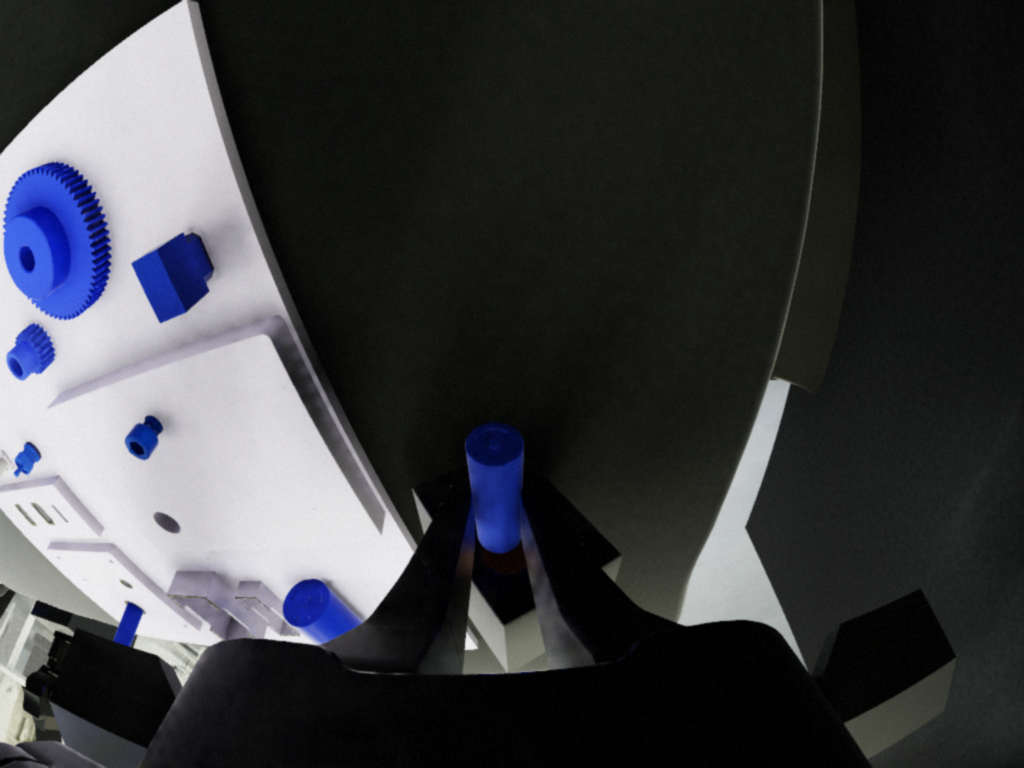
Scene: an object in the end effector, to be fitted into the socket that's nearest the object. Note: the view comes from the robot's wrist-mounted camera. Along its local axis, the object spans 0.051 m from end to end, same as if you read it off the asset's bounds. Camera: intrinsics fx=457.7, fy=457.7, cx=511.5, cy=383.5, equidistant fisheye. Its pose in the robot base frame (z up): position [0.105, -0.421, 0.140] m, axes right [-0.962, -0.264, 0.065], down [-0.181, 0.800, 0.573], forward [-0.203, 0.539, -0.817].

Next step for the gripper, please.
Tilt the object's tail end 9° away from the camera, pivoting on its leading end. Shift the object 2.7 mm right and 5.8 mm toward the camera. Then guide it straight in.
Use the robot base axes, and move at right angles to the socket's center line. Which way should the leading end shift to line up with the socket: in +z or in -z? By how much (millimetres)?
+z, 5.8 mm
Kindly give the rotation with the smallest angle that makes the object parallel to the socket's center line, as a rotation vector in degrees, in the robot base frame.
[8, 2, 1]
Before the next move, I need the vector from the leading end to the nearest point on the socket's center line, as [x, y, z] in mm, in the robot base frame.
[-2.6, -0.8, 5.8]
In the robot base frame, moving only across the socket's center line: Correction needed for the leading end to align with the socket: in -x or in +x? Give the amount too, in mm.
-x, 2.6 mm
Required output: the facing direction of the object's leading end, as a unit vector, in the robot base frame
[-0.27, 0.95, -0.15]
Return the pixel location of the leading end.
(499, 536)
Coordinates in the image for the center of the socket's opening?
(508, 553)
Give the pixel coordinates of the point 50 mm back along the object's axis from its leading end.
(495, 443)
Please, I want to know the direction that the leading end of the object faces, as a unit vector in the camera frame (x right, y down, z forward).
[0.00, 0.72, 0.69]
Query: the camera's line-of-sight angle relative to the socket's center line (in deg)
34°
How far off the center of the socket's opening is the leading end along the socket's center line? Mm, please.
2.0 mm
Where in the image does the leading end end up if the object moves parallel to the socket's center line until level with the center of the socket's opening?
(499, 539)
